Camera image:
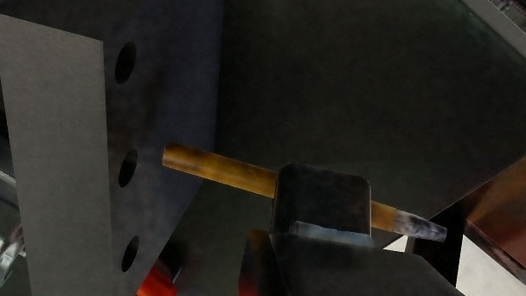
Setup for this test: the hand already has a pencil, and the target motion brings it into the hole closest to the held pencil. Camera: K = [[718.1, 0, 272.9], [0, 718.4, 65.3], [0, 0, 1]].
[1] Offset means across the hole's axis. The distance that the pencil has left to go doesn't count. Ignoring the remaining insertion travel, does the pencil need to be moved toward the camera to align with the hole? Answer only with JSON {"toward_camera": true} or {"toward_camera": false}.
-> {"toward_camera": true}
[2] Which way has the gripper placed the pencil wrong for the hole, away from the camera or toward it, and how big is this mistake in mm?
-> Away from the camera, 3 mm.
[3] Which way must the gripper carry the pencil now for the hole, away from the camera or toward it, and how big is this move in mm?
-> Toward the camera, 3 mm.
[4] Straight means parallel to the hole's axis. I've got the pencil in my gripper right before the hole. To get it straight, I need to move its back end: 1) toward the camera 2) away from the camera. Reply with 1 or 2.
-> 1
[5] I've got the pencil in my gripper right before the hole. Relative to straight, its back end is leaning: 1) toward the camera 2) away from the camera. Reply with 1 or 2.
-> 2
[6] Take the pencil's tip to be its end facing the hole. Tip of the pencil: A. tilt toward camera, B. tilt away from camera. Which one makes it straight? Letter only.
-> B
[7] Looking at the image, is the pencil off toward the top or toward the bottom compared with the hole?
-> It's off toward the top of the image.
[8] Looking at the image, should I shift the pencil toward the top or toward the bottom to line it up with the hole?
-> Shift it toward the bottom of the image.
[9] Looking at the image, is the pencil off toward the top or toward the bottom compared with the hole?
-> It's off toward the top of the image.
